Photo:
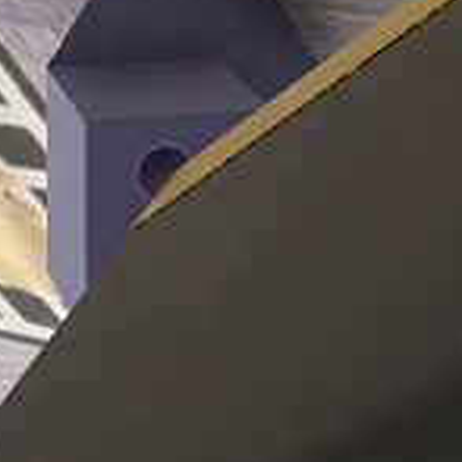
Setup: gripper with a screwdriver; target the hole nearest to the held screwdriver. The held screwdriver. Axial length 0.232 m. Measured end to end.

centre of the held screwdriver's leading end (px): (182, 176)
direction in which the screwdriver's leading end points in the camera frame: [-0.33, 0.13, 0.94]
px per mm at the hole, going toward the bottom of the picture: 7.3
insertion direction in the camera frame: [-0.29, -0.07, 0.96]
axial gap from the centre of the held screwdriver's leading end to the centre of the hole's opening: 16.7 mm
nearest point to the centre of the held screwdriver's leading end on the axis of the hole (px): (190, 205)
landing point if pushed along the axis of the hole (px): (157, 145)
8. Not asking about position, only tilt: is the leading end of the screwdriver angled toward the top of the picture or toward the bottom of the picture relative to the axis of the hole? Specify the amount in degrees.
Hard to tell from this view: probably between 19 degrees up and 30 degrees down. I'd look again from closer, or from another side.
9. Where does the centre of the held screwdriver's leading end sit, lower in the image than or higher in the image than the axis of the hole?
higher
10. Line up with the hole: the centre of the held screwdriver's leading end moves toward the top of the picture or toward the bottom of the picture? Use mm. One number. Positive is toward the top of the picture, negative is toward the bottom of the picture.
-3.9
